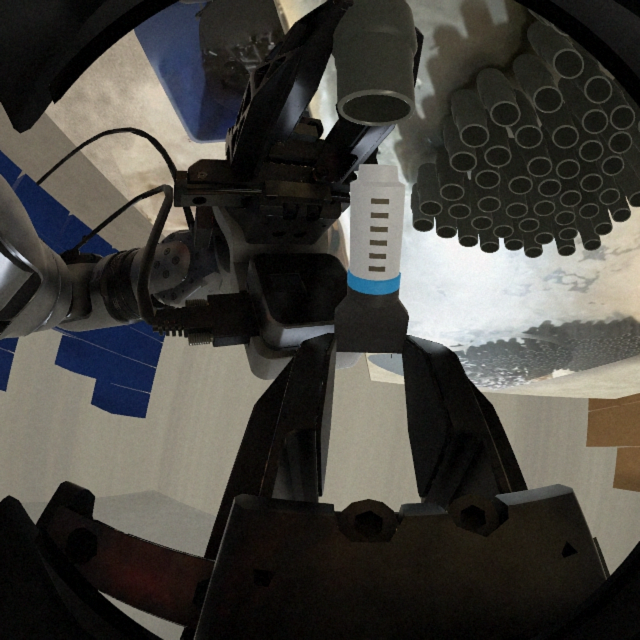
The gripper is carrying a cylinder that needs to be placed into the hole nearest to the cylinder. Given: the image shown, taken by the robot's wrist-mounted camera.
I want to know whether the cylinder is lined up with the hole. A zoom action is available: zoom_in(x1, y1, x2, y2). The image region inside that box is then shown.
zoom_in(230, 60, 550, 380)
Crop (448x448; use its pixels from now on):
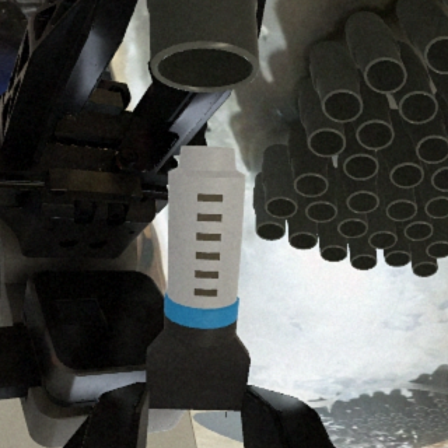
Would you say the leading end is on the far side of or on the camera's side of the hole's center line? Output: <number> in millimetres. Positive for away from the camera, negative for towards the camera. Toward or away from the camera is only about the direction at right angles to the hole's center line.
1
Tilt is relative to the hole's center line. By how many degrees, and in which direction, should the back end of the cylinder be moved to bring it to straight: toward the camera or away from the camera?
20.1°, toward the camera
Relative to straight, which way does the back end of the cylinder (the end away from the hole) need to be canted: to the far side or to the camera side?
Camera side
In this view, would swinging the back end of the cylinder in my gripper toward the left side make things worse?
Yes
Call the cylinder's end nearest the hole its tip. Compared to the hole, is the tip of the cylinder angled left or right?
Right.
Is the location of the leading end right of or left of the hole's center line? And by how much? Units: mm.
0 mm
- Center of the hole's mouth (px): [205, 71]
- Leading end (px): [207, 147]
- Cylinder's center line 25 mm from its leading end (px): [203, 271]
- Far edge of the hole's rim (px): [206, 90]
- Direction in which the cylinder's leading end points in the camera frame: [-0.02, -0.86, -0.51]
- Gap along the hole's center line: 16 mm
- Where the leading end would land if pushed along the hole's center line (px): [205, 73]
